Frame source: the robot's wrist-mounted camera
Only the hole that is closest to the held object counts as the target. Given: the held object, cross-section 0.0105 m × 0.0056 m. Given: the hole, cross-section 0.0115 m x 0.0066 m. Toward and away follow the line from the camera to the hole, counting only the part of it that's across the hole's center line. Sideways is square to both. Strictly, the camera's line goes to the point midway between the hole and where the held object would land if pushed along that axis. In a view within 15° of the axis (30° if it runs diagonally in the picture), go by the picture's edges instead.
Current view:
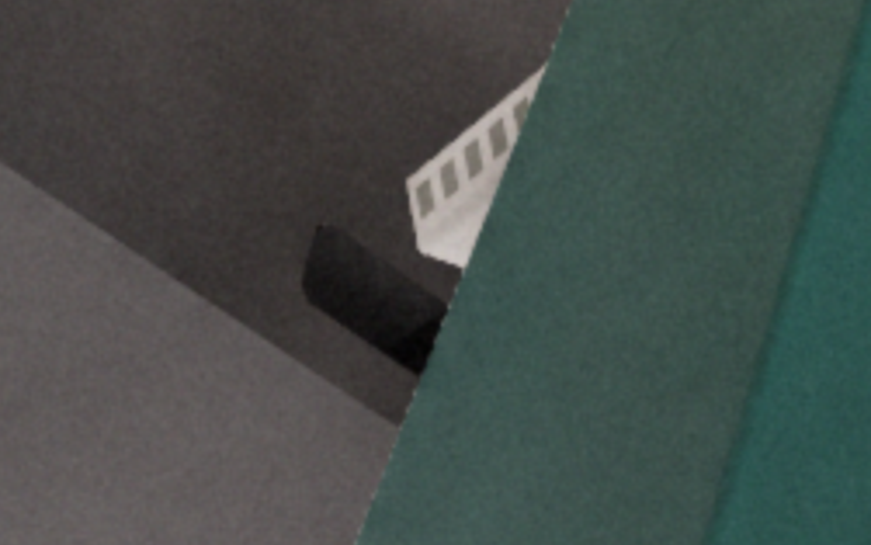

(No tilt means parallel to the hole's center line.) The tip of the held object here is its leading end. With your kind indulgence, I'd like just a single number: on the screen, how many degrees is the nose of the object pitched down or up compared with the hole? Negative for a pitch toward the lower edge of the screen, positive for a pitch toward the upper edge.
-3°

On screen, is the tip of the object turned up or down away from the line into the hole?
down

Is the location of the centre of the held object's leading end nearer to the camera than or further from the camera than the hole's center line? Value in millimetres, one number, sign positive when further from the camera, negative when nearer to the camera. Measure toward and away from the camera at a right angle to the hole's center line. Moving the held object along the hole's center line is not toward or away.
-5

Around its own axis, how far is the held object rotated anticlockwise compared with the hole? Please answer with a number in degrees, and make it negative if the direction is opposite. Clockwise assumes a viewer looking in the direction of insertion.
+19

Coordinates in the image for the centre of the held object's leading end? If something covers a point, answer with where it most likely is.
(472, 243)

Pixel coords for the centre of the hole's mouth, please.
(380, 304)

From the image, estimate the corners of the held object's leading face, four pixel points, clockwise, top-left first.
(395, 176), (531, 229), (548, 308), (410, 257)

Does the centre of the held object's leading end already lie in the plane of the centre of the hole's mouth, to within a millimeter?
No

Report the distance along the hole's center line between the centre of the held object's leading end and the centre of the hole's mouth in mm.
13 mm

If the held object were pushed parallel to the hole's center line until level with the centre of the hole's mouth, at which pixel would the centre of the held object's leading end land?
(336, 336)
